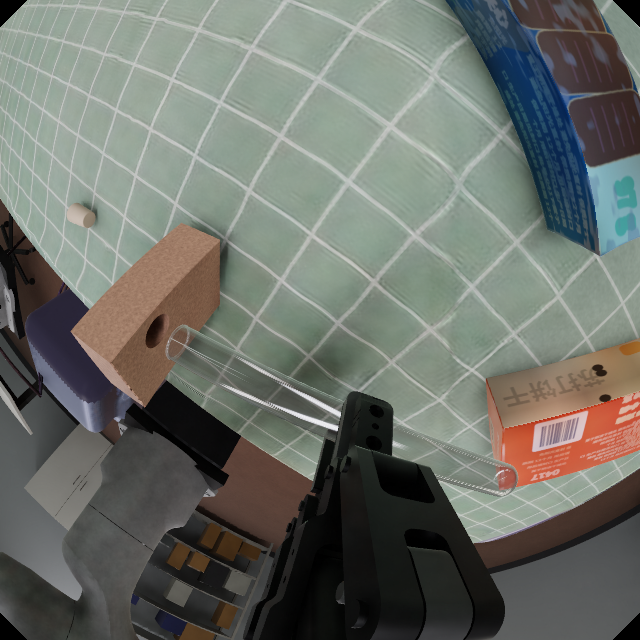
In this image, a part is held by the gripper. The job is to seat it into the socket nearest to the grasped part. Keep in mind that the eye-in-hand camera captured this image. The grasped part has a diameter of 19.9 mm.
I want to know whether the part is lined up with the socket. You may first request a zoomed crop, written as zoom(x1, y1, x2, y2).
zoom(90, 270, 300, 480)
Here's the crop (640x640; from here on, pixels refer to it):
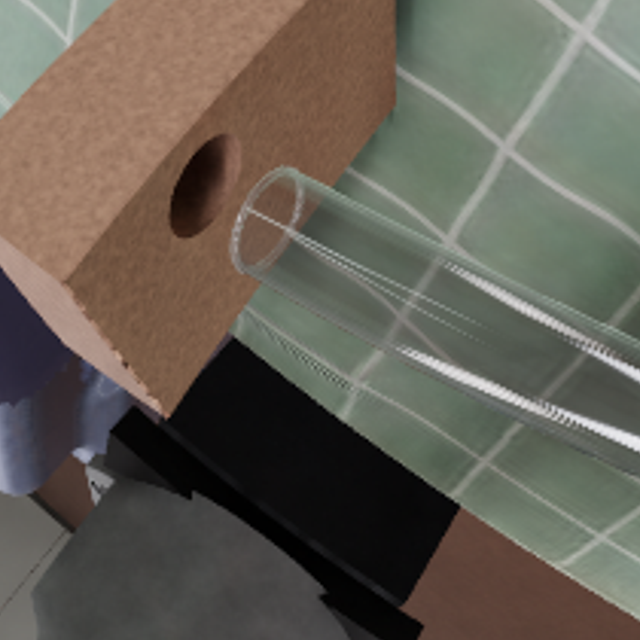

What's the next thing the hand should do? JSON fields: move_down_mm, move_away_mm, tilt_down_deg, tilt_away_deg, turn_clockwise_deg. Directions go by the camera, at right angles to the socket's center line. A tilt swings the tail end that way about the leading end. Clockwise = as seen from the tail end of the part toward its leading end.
{"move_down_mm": 0.5, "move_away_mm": 1.5, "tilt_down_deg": 1, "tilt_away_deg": 4, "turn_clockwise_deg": 0}

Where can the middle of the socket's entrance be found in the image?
x=206, y=186

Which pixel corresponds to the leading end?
x=265, y=218

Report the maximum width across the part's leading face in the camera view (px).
117

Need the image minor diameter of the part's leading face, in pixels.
54

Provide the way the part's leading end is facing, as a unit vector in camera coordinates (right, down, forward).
[-0.91, -0.40, 0.08]

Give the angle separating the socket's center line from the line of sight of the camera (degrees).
62

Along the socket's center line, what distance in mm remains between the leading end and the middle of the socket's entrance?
13.8 mm

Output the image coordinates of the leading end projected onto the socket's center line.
x=267, y=223

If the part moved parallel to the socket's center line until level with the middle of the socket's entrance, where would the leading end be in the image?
x=204, y=182
